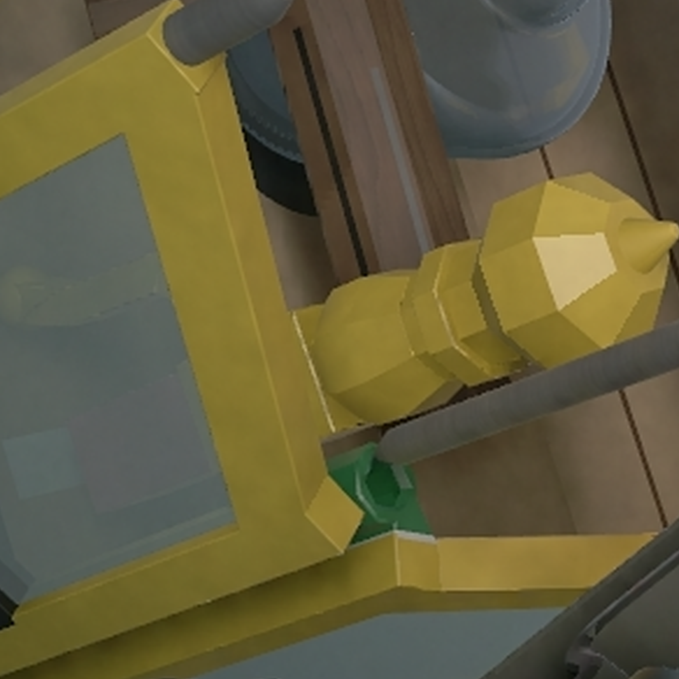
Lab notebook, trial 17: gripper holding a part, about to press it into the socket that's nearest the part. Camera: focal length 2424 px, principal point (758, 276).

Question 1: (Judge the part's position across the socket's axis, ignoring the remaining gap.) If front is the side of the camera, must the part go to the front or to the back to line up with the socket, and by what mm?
To the back, 1.6 mm.
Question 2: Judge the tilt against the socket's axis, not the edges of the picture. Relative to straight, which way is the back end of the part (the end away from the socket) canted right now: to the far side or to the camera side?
Camera side
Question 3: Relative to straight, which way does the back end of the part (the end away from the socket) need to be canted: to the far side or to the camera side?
Far side
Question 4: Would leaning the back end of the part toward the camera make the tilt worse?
Yes
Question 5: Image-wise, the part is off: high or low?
High
